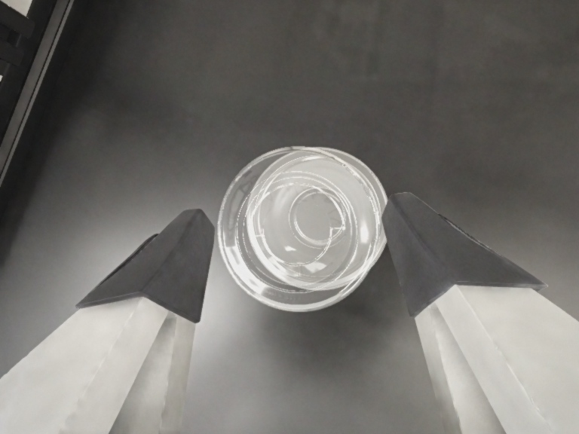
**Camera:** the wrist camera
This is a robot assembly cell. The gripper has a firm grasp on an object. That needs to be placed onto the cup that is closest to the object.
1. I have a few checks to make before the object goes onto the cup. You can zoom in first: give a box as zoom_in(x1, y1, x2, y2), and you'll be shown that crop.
zoom_in(100, 20, 450, 370)
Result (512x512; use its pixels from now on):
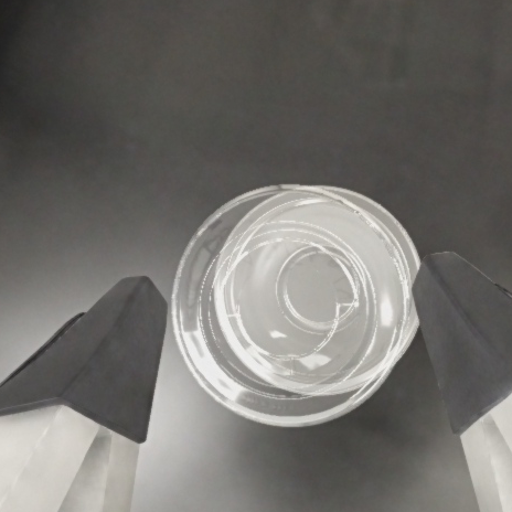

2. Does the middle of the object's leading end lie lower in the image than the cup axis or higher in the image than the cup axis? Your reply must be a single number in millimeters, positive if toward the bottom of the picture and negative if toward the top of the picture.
3.0

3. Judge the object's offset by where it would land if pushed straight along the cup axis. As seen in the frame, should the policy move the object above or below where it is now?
Above

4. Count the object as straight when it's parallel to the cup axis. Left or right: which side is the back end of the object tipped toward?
Right

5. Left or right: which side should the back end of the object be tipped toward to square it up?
Left

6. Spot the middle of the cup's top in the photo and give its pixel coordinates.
(315, 291)

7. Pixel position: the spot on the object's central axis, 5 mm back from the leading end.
(286, 308)

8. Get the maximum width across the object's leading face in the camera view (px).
241 px

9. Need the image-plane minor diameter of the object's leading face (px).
234 px

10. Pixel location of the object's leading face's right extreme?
(411, 306)

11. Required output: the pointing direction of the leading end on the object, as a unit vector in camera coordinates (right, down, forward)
[0.08, -0.03, 1.00]

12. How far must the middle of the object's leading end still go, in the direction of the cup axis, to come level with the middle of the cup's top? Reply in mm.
Unclear when looking along the axis: roughly 0 to 6 mm. A look from the side would settle it.

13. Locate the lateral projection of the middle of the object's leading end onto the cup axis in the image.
(314, 291)

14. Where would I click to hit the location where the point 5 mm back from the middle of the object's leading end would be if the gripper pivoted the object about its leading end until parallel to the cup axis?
(284, 307)

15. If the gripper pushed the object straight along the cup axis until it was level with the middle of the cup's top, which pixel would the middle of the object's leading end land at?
(290, 305)
